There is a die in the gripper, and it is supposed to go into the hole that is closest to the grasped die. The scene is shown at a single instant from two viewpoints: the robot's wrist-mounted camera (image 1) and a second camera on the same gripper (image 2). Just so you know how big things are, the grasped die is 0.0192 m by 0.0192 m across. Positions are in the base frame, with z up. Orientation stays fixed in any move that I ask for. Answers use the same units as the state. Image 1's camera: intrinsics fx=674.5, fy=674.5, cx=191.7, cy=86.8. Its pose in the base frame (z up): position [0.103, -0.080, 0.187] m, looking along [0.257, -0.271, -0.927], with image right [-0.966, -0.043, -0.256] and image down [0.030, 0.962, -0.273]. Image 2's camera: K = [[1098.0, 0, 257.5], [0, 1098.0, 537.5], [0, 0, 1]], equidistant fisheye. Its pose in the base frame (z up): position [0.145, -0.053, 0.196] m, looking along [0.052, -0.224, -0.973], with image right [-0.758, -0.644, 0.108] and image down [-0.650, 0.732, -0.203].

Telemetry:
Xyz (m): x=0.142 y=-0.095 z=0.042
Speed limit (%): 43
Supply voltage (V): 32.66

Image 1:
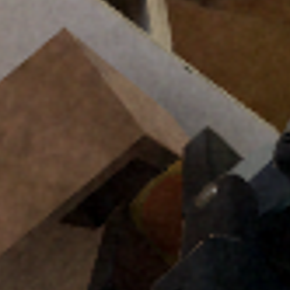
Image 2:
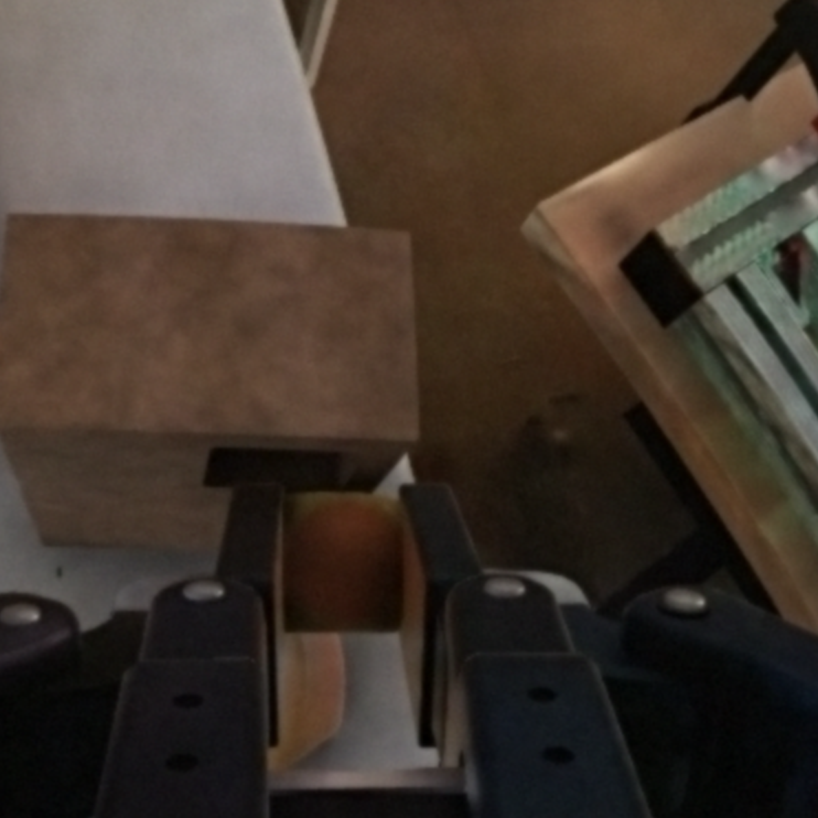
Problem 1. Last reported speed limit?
43%
